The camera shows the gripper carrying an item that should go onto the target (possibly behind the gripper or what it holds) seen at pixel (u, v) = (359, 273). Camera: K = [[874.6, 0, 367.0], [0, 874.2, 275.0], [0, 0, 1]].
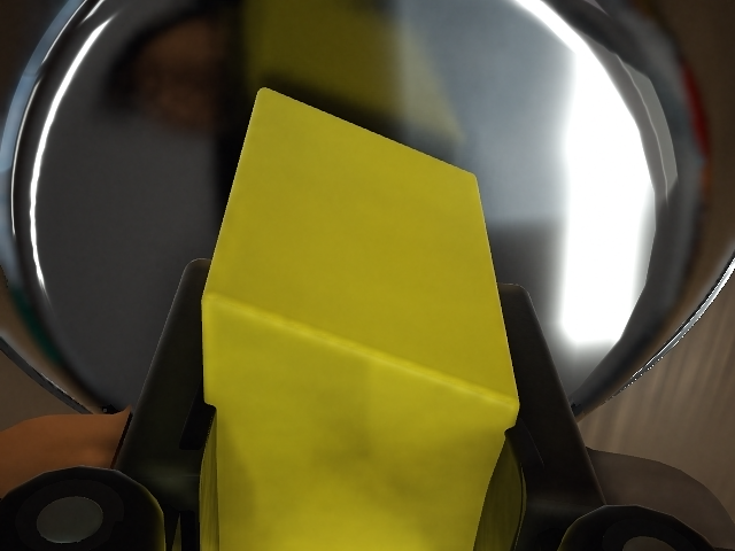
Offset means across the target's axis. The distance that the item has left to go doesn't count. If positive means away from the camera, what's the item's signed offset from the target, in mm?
-4.0 mm

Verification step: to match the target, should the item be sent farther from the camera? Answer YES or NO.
YES

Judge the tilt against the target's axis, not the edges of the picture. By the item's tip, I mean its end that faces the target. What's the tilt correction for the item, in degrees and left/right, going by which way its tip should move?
4° left

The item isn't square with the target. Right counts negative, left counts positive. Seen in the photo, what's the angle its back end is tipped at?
4°
